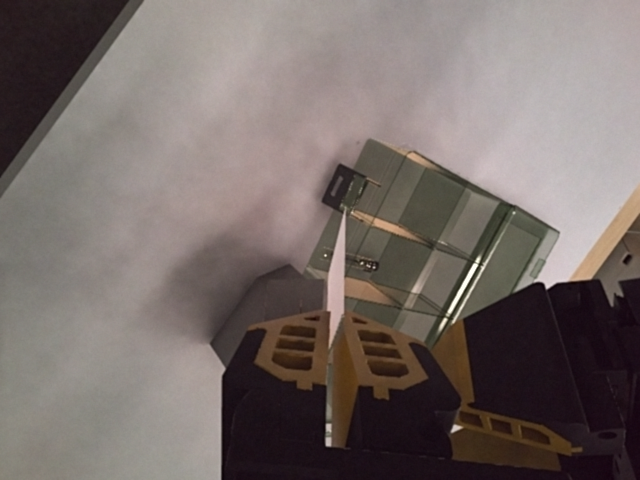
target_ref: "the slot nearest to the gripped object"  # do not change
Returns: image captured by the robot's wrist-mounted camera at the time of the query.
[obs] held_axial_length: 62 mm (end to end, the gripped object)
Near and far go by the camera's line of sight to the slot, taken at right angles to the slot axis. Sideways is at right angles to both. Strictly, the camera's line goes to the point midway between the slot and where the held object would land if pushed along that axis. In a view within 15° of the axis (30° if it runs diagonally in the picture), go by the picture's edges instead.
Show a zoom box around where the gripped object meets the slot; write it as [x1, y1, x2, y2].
[200, 150, 460, 410]
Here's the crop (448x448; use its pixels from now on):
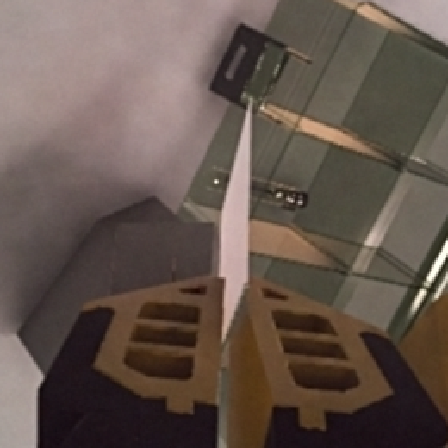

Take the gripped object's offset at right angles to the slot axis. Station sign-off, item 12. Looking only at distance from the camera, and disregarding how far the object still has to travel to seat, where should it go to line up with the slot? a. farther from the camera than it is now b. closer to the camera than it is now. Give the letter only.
a

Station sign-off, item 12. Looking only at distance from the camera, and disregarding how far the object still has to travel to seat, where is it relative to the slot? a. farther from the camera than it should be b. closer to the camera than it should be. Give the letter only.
b

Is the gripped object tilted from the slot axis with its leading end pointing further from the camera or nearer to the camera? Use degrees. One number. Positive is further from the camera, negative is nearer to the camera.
7

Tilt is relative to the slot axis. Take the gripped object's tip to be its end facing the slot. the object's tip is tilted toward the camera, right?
no

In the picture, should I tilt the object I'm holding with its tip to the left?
No

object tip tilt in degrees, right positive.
-10
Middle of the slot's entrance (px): (174, 322)
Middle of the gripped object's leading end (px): (220, 288)
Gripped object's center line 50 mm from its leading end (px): (243, 209)
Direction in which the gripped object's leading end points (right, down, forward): [-0.08, 0.45, 0.89]
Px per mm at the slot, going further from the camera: 3.3
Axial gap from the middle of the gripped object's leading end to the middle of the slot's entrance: 30.4 mm
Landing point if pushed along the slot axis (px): (232, 326)
